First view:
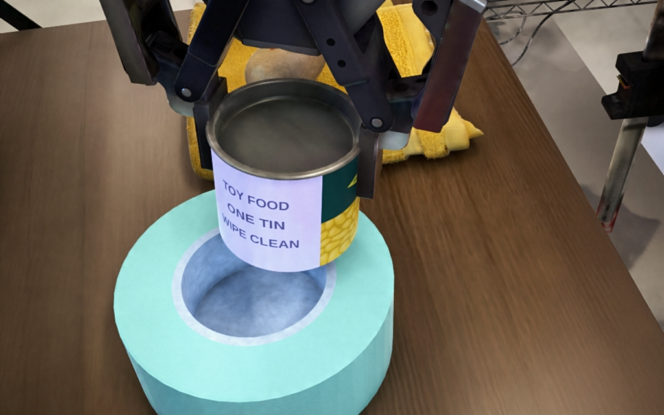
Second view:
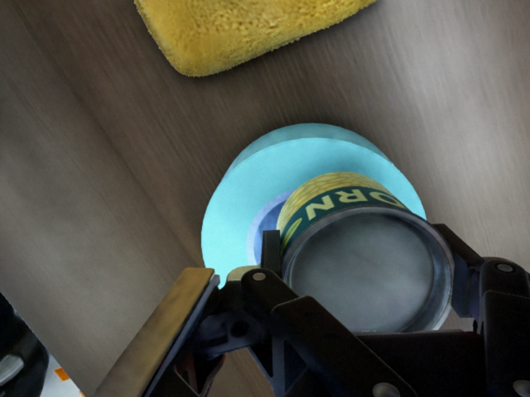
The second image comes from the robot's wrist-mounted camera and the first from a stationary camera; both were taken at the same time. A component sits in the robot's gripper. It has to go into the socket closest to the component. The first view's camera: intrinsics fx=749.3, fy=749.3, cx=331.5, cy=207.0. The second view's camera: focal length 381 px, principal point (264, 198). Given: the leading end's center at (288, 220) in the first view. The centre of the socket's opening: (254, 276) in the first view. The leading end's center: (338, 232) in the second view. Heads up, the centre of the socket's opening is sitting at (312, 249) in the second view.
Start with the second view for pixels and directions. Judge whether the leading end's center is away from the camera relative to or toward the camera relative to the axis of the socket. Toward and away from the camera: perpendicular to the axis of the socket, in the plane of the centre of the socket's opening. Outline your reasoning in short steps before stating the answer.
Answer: The second view: leading end at (338, 232), socket at (312, 249)
The first view: leading end at (288, 220), socket at (254, 276)
Let g be the gap along the axis, d the offset away from the second view's camera, and s the offset to the right in the second view
s ≈ 15.6 mm
In the second view it looks -7.6 mm out along the axis: 0.47 g + 0.88 d - 0.07 s = -7.6
In the first view it looks 22.0 mm out along the axis: 0.64 g - 0.73 d - 0.23 s = 22.0
Solving: g = 19.6 mm, d = -17.9 mm
=> toward

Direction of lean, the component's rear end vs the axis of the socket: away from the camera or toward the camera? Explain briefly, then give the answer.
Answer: If it were straight, the component would be seen about 26° from end-on
It's seen about 25° from end-on
Its rear end leans 26 - 25 = 1° toward the camera, so its leading end points away from the camera
=> toward

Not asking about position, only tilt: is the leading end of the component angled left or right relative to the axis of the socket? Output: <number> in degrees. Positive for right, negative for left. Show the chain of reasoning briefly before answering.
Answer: Leading end at (338, 232)
50 mm back along its center line: (362, 282)
If it were straight, that would be at (353, 288)
The difference has a component of 10.0 px right
At about 2.66 px/mm, that's 10.0 / 2.66 = 3.8 mm
Its rear end leans asin(3.8 / 50) = 4° that way, so its leading end points left
=> -4

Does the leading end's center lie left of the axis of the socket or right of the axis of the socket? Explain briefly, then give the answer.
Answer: Leading end at (338, 232), socket at (312, 249)
Gap along the axis ≈ 19.7 mm
Pushed straight in, it lands at (335, 217)
Its miss has a component of 27.9 px right
Scale that way ≈ 1.79 px/mm
Offset = 27.9 / 1.79 = 15.6 mm
=> right

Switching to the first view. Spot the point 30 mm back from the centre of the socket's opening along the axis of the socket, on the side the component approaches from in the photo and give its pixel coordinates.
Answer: (245, 232)

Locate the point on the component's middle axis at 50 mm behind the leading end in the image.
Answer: (287, 135)

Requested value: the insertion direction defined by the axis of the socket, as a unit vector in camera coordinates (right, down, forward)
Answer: [0.05, 0.70, 0.72]

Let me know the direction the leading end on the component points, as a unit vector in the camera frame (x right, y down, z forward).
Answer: [-0.03, 0.72, 0.70]

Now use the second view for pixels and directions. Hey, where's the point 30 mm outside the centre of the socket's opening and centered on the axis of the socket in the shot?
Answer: (314, 277)

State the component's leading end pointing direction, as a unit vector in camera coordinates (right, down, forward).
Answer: [0.01, -0.30, 0.95]

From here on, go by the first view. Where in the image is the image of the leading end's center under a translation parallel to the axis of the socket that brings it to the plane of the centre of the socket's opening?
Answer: (292, 248)

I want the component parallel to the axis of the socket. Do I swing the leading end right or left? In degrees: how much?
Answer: right, 5°

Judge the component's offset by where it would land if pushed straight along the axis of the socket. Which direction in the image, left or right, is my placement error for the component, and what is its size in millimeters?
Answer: Right, 19.8 mm
